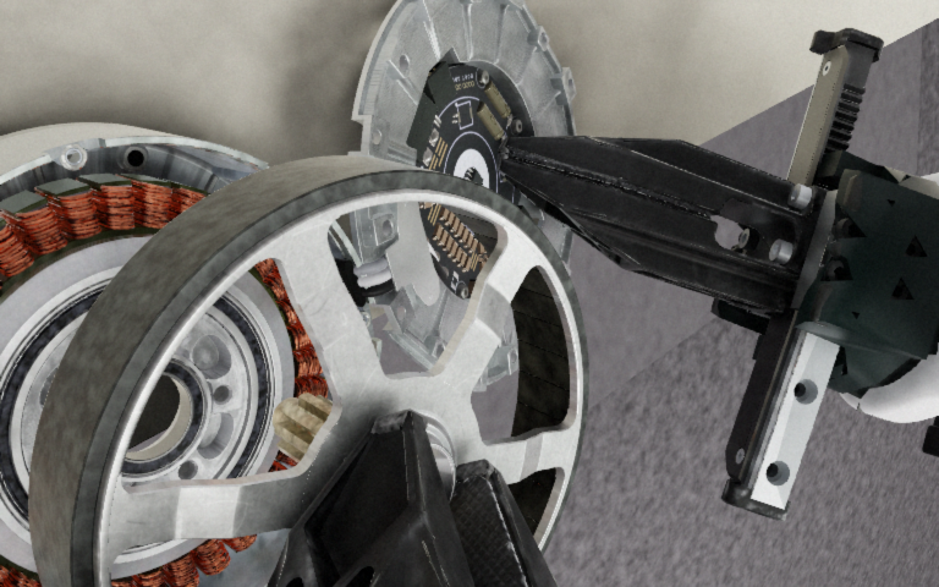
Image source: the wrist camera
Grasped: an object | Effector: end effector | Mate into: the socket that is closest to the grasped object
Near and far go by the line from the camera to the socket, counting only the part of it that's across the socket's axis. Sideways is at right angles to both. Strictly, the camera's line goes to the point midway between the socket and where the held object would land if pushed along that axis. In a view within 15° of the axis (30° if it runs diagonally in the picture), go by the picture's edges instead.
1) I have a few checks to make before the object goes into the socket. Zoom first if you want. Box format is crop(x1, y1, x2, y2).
crop(50, 190, 440, 580)
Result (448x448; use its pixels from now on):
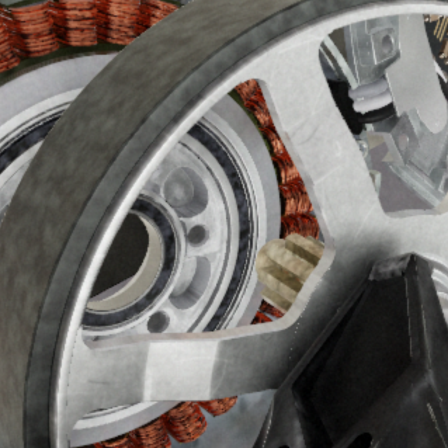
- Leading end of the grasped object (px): [274, 259]
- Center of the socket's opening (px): [113, 261]
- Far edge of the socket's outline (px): [151, 283]
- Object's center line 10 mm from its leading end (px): [313, 284]
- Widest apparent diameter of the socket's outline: 107 px
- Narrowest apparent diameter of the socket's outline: 88 px
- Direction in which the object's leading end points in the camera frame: [-0.66, -0.24, 0.71]
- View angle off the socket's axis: 31 deg
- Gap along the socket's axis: 23.3 mm
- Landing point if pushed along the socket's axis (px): [193, 213]
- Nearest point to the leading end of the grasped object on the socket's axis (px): [189, 315]
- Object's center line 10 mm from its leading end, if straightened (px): [314, 282]
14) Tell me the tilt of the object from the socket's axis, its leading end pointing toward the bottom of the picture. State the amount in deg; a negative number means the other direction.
-1
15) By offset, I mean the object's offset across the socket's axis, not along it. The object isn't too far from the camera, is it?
Yes, it is.
